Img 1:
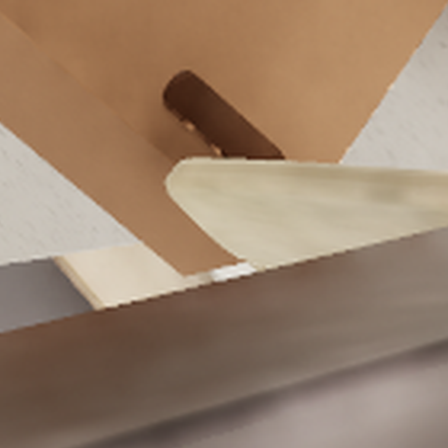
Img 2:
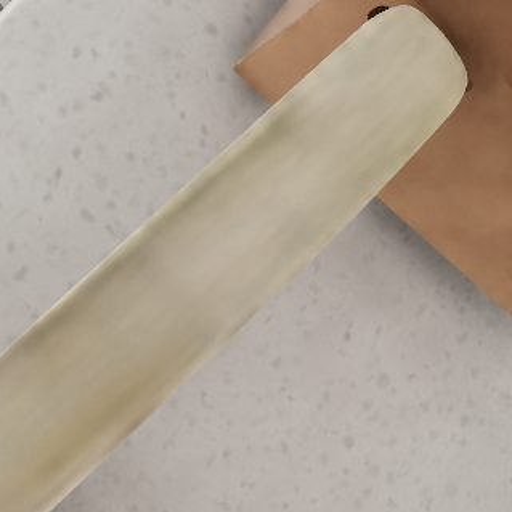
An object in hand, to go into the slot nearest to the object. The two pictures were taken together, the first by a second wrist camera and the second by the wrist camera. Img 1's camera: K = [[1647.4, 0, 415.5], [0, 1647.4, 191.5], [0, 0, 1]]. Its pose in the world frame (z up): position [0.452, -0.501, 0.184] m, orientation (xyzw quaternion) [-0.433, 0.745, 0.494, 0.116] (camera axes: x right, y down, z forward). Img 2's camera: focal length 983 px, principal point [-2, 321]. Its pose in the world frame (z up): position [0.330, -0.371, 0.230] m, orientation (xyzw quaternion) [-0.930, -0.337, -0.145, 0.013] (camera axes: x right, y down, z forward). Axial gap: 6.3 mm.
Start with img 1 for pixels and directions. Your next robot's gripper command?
Tilt the object's rear end 11° up in the image, pivoting on its leading end. Shift the object 1.12 cm up in the image and 1.22 cm away from the camera. Then slide it straight in.
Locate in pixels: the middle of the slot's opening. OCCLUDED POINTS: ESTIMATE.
[225, 130]
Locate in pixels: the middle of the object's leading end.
[202, 210]
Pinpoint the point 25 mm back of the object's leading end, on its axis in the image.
[281, 218]
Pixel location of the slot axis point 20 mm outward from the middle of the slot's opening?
[280, 109]
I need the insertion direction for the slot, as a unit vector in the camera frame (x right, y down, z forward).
[-0.53, 0.14, 0.84]
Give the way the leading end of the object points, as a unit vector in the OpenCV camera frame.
[-0.58, -0.04, 0.81]
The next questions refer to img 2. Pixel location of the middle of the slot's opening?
[419, 51]
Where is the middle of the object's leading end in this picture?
[438, 38]
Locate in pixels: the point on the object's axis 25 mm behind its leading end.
[351, 121]
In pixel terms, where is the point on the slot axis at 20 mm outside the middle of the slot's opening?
[361, 126]
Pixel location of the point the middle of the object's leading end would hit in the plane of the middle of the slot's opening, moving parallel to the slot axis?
[458, 13]
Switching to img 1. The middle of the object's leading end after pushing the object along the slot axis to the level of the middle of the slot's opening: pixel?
[185, 214]
